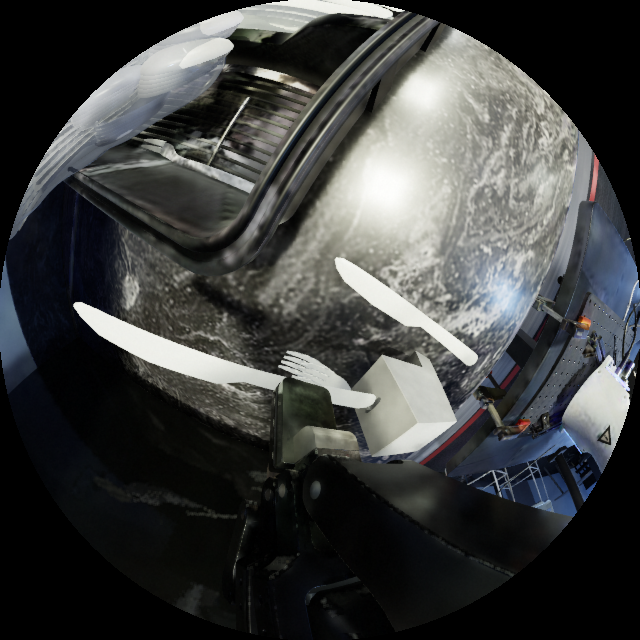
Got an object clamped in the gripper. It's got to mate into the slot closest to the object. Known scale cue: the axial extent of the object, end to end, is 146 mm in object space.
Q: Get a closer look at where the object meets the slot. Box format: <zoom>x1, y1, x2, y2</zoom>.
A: <zoom>310, 350, 410, 450</zoom>
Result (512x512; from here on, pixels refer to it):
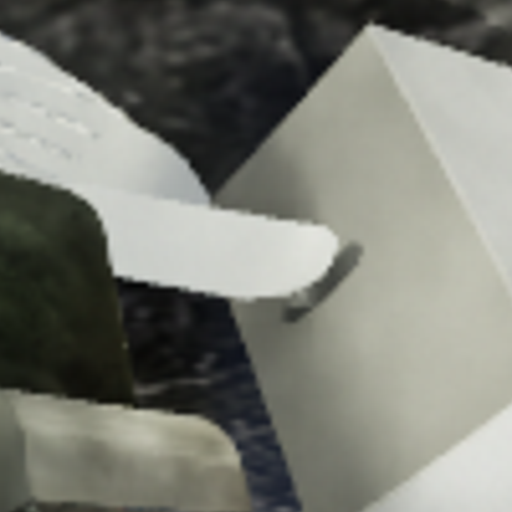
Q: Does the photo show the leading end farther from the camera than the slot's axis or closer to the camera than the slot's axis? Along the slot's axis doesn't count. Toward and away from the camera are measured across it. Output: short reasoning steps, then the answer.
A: Leading end at (320, 269), slot at (321, 286)
Gap along the axis ≈ 2.8 mm
Pushed straight in, it lands at (338, 271)
Its miss has a component of 14.7 px closer to the camera
Scale that way ≈ 6.43 px/mm
Offset = 14.7 / 6.43 = 2.3 mm
So: closer
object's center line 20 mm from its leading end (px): (171, 247)
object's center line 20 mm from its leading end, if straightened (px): (169, 249)
